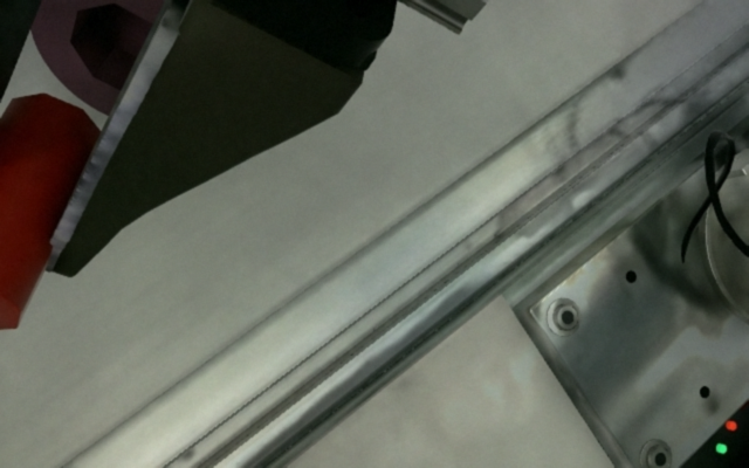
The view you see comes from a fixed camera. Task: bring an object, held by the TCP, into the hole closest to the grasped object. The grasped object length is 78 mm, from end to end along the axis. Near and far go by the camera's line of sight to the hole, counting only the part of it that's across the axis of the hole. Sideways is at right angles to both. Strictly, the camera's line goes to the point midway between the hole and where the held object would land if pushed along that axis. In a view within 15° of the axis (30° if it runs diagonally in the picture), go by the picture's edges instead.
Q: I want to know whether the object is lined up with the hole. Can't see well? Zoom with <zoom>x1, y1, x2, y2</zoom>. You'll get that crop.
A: <zoom>0, 0, 340, 340</zoom>
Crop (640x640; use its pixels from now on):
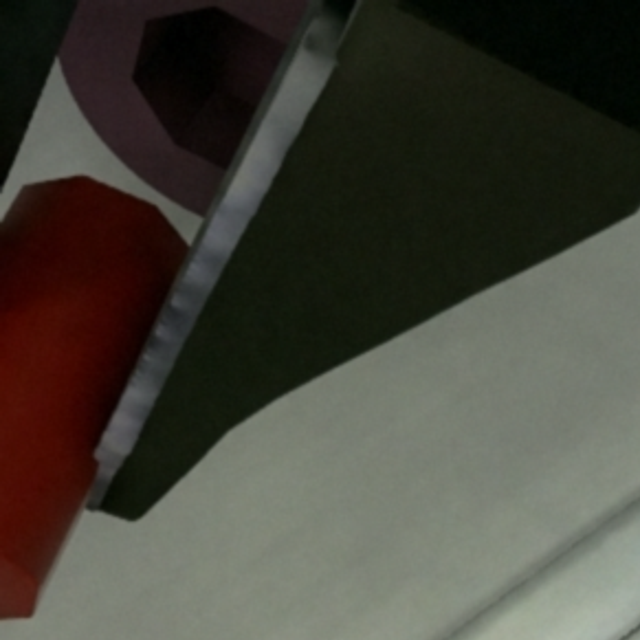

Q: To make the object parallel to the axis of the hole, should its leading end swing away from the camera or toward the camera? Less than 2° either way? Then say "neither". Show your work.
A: If it were straight, the object would be seen about 51° from end-on
It's seen about 54° from end-on
Its rear end leans 54 - 51 = 3° away from the camera, so its leading end points toward the camera
Final answer: Away
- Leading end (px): [108, 240]
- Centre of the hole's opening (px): [232, 98]
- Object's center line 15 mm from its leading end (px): [50, 348]
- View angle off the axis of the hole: 44°
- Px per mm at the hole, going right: 9.1
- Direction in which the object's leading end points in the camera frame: [0.13, -0.80, 0.59]

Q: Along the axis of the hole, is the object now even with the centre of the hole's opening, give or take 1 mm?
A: No
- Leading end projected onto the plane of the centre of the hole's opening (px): [217, 89]
